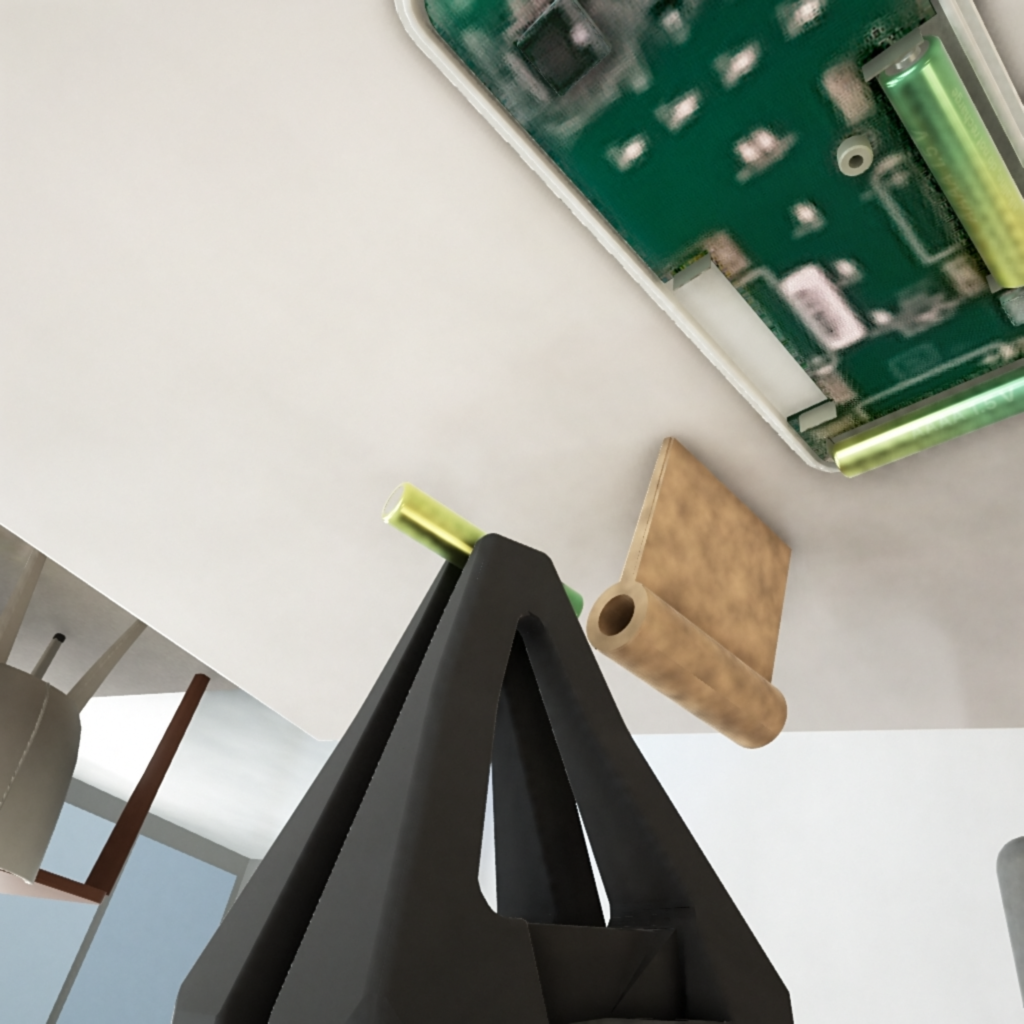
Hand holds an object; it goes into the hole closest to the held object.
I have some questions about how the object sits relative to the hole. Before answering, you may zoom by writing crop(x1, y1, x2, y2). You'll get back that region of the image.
crop(530, 570, 660, 700)
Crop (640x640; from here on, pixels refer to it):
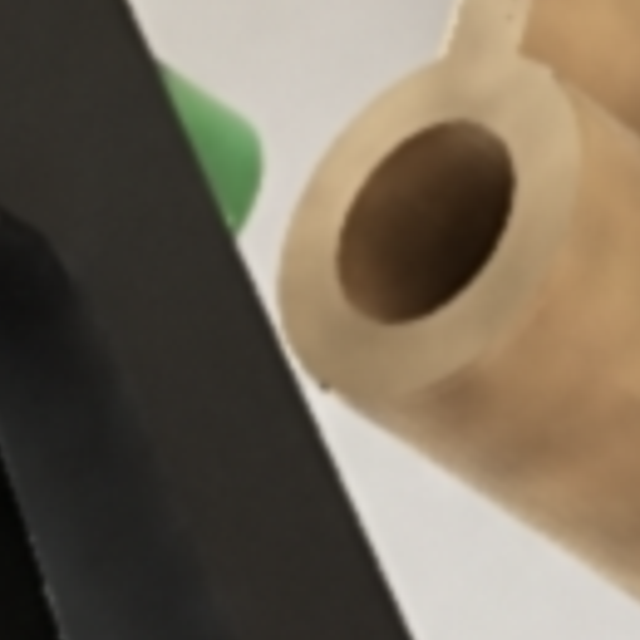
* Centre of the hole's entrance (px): (424, 220)
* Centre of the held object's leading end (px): (215, 216)
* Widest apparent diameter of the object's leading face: 203 px
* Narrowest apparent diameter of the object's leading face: 108 px
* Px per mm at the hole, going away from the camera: 16.5
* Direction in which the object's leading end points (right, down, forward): [0.76, 0.51, 0.41]
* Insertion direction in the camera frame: [0.70, 0.52, 0.49]
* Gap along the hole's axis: 8.9 mm
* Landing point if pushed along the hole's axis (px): (364, 319)

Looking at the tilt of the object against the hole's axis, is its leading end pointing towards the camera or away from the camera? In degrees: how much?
5° towards

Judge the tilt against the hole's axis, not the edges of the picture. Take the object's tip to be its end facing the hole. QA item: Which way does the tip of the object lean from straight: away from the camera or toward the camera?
The tip leans 5° toward the camera.

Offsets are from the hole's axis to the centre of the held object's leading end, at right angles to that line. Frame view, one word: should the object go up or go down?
up

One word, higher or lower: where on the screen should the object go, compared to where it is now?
higher
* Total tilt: 6°
